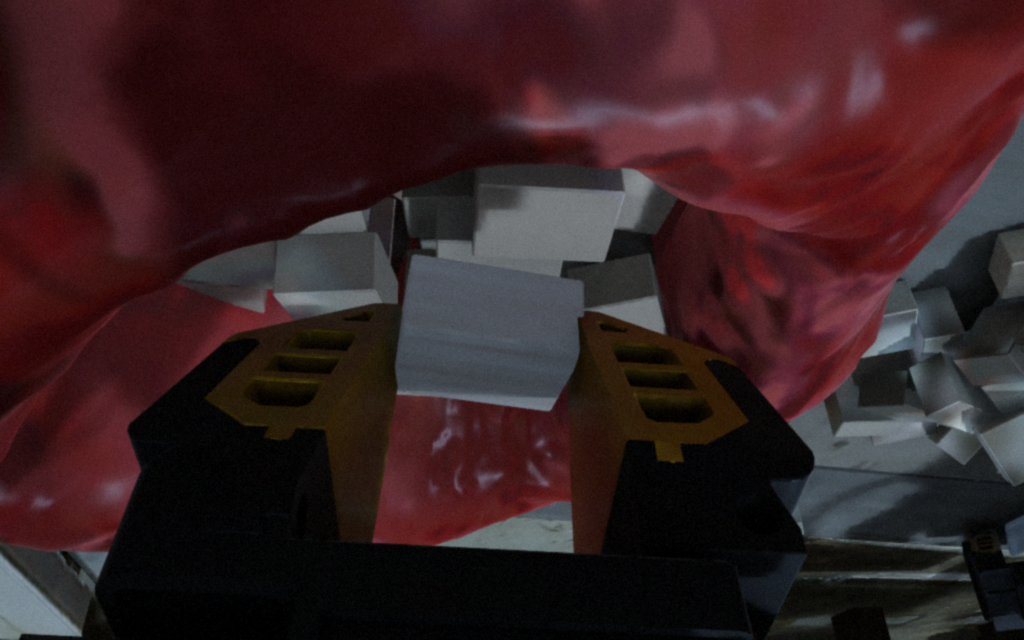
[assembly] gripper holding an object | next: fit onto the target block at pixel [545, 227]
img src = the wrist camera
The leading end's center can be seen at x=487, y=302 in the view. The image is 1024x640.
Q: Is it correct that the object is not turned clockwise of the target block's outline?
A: No
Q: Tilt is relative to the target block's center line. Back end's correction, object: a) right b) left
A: a
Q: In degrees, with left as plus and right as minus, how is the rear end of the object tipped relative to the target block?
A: +3°
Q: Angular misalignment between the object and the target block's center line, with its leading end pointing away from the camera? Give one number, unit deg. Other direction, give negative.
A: -1
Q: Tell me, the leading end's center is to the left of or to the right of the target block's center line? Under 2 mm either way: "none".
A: Left
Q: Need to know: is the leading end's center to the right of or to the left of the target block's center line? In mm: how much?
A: Left, 14.0 mm
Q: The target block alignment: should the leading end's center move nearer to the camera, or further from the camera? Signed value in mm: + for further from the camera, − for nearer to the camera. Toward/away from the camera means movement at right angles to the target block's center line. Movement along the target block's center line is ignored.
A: 12.7
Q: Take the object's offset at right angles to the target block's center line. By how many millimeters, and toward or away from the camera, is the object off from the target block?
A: 12.7 mm toward the camera.
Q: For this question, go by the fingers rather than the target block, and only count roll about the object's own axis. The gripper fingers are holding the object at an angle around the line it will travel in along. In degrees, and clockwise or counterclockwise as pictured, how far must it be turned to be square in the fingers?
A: 9 degrees, counterclockwise
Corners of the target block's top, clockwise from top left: x=477, y=184, x=627, y=192, x=605, y=264, x=470, y=257
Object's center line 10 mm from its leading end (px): x=484, y=341
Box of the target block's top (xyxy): [470, 184, 627, 264]
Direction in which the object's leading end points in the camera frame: [0.04, -0.84, 0.55]
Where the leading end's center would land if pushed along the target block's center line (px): x=487, y=193
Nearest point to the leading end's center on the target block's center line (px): x=551, y=332
